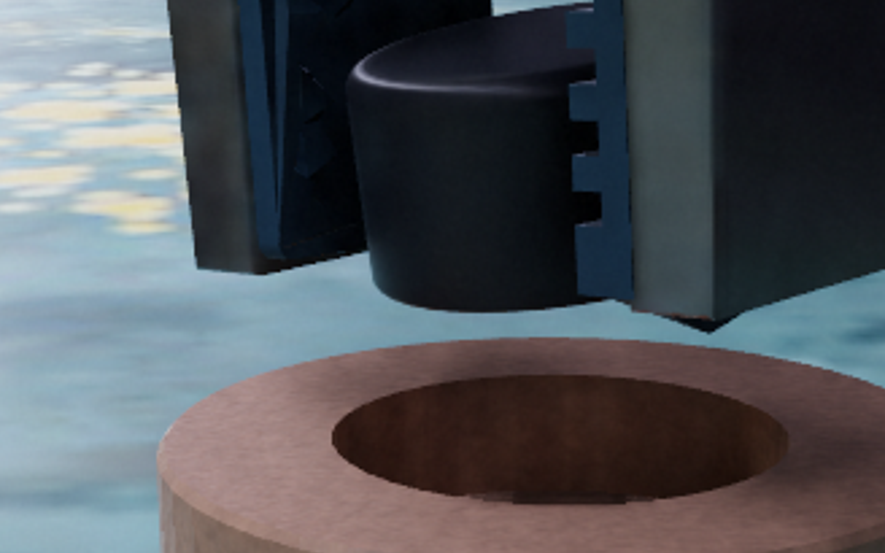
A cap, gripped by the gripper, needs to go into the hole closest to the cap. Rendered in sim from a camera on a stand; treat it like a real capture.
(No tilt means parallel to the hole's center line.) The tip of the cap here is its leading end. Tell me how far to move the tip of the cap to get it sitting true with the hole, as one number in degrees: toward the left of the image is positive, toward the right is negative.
9°

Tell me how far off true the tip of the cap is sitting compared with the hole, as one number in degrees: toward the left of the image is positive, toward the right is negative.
-9°

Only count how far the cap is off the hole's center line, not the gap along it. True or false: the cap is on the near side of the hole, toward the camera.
False

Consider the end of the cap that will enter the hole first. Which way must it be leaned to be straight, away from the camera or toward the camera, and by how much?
Toward the camera, 3°

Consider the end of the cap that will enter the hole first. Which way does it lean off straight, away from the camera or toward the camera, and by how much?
Away from the camera, 3°
